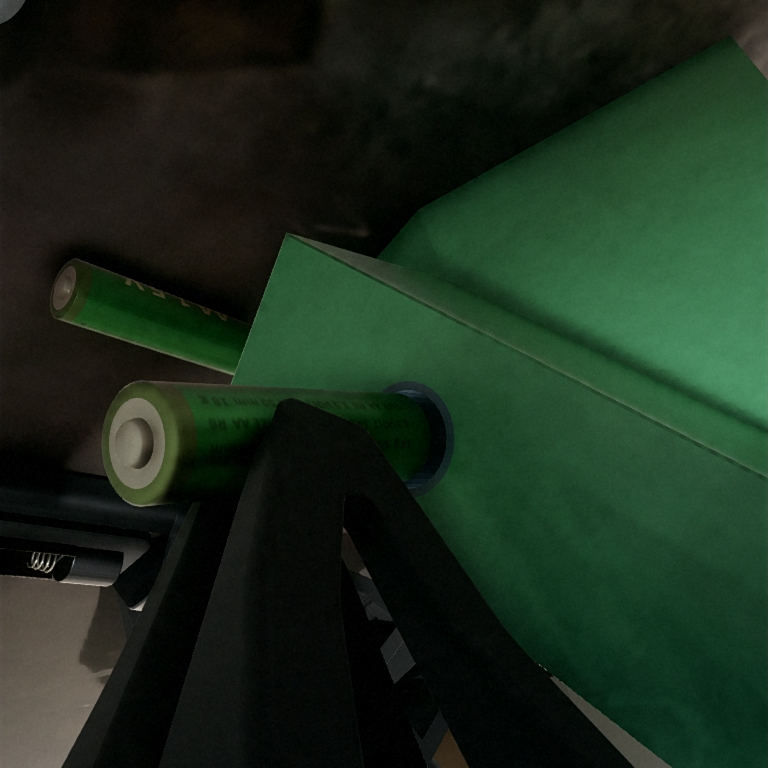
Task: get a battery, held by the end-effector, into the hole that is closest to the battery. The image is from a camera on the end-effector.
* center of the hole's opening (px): (405, 439)
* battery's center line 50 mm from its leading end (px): (127, 443)
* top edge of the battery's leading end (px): (396, 393)
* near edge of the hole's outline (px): (446, 440)
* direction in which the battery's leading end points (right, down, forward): [0.61, 0.04, 0.79]
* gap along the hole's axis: 0.4 mm
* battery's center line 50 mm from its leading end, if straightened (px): (122, 428)
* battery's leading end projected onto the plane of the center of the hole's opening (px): (397, 438)
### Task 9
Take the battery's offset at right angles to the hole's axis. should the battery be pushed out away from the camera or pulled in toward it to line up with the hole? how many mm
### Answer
pulled in toward the camera, 1.6 mm
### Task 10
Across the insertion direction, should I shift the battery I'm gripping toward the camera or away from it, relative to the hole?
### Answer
I should shift it toward the camera.
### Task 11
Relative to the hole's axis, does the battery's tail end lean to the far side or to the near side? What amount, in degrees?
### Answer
near side, 1 degree
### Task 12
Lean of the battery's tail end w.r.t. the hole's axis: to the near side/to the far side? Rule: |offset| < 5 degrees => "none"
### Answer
none
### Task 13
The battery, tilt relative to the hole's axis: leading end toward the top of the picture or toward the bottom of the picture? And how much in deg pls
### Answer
up, 2 degrees
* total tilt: 2 degrees
